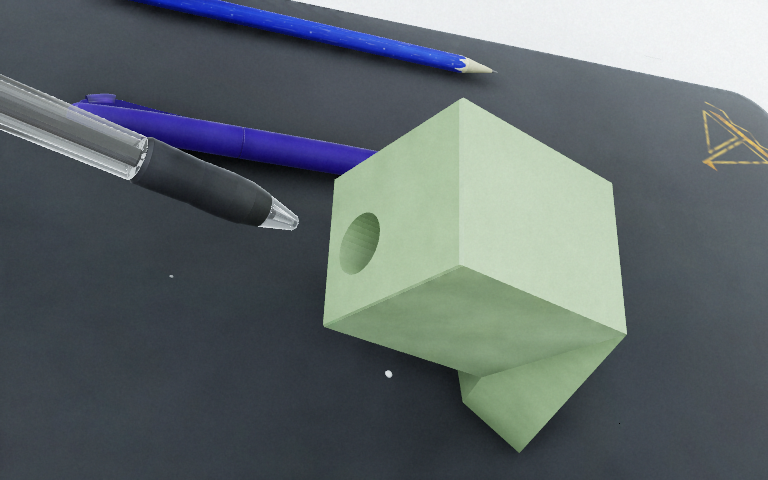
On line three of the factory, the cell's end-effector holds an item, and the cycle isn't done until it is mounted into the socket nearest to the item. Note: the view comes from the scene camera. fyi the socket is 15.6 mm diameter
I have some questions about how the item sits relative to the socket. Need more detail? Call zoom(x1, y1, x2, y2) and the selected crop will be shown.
zoom(180, 20, 460, 300)
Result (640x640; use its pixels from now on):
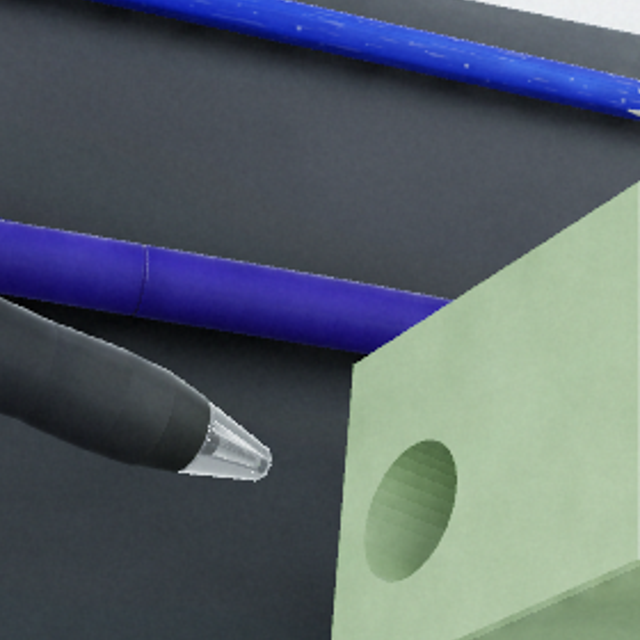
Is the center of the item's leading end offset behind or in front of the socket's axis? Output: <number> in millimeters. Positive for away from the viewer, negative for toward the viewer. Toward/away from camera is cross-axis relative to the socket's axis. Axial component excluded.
8
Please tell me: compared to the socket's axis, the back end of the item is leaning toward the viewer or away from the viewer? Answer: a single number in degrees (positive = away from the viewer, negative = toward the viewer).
0
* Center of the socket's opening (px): (409, 510)
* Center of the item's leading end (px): (262, 465)
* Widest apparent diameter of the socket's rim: 150 px
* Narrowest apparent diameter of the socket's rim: 79 px
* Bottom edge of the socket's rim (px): (381, 580)
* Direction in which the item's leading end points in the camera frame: [0.77, 0.33, 0.55]
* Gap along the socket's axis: 14 mm
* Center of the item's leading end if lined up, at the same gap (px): (302, 467)
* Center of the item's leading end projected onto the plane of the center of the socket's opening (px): (367, 506)
